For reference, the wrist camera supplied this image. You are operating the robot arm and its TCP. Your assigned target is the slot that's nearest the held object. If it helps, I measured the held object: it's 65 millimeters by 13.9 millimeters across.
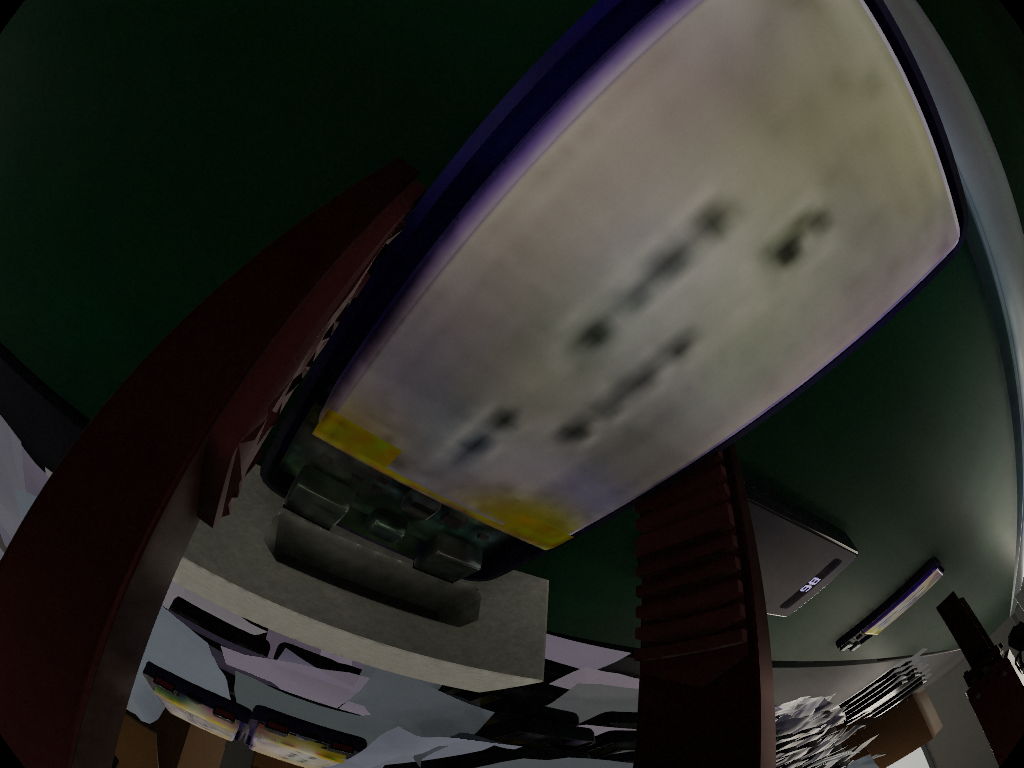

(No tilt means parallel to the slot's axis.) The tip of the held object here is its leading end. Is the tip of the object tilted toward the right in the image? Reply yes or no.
no
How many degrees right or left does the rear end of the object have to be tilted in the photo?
10° left.
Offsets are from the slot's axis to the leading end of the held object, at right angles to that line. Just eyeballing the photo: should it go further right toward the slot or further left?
It should go further right.
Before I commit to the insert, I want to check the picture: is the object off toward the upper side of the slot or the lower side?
It's off toward the upper side in the picture.
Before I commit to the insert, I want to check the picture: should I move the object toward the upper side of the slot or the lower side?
Move it toward the lower side in the picture.
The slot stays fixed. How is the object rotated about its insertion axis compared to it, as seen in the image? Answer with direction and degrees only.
counterclockwise 2 degrees
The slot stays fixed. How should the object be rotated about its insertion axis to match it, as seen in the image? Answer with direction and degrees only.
clockwise 2 degrees
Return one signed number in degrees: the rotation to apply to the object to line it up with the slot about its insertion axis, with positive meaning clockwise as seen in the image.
2
